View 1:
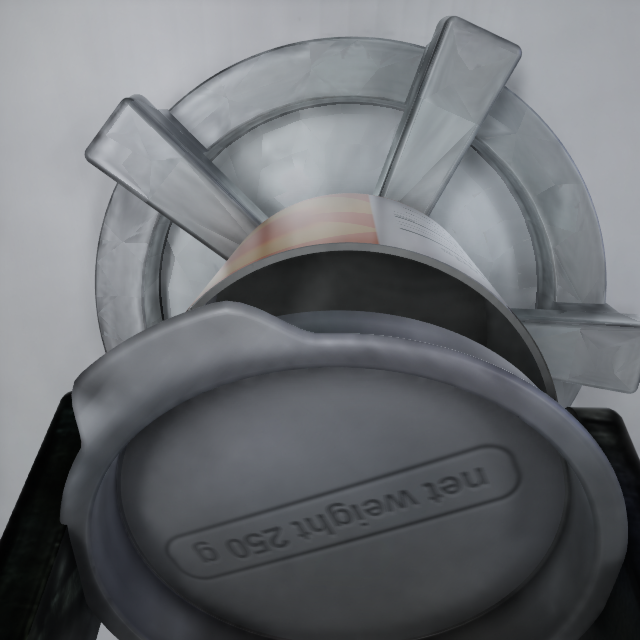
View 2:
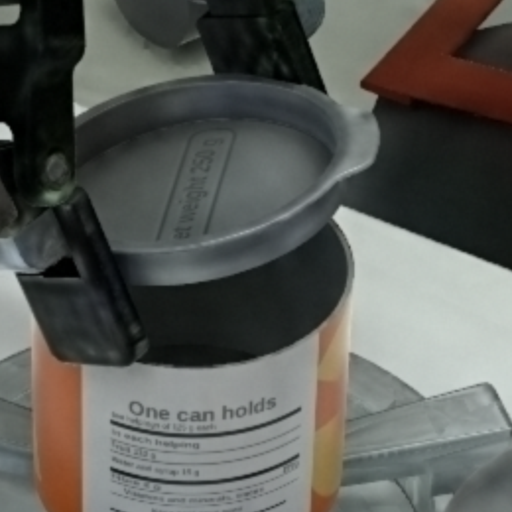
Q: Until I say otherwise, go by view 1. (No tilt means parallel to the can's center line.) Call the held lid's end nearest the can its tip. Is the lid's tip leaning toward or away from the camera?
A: It's leaning toward the camera.
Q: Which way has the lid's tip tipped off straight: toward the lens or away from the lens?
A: Toward the lens, by 12.8°.
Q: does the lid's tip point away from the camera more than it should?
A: no
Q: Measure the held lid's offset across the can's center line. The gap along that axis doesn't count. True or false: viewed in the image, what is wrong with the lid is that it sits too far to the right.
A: False
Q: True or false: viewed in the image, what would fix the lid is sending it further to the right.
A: True
